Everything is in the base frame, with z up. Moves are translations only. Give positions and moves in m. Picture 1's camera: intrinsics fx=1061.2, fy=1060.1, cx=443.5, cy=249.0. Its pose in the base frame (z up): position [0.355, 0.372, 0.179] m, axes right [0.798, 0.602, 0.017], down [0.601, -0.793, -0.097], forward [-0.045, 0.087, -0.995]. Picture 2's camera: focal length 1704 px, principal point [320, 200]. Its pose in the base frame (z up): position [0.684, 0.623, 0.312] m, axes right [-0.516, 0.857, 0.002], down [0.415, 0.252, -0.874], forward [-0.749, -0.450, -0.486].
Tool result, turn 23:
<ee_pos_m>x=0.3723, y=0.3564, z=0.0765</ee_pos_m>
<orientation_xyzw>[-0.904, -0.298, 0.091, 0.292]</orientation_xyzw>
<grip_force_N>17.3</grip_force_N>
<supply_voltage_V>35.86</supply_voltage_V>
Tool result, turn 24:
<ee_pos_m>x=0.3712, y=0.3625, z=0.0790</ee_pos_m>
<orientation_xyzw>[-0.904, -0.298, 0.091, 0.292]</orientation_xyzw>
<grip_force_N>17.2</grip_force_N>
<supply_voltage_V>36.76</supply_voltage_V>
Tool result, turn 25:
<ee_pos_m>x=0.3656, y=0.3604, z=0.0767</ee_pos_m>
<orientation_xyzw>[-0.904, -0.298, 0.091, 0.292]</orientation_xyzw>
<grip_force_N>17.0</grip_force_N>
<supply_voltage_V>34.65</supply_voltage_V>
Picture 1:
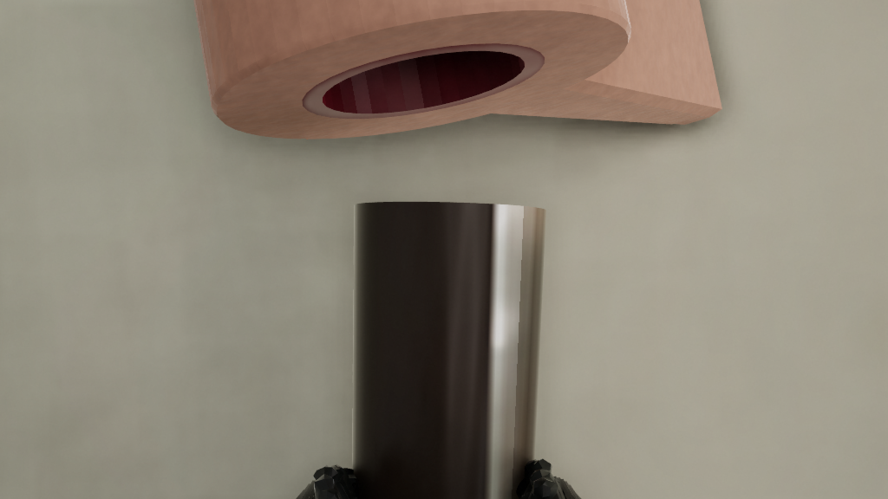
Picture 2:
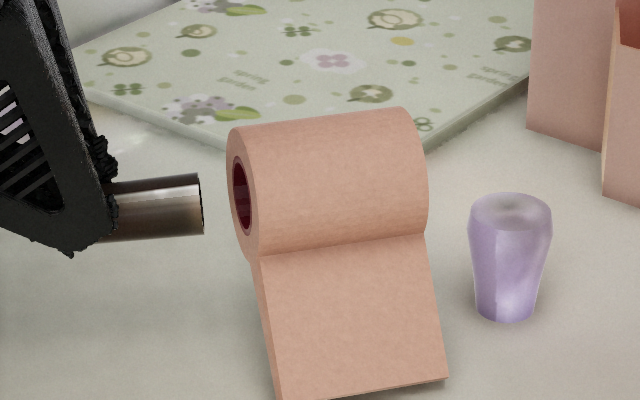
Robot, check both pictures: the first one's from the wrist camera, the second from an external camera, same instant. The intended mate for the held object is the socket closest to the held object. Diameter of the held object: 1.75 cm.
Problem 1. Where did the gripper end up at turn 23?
x=0.3723, y=0.3564, z=0.0765
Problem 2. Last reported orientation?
[-0.904, -0.298, 0.091, 0.292]
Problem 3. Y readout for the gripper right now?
0.3604 m
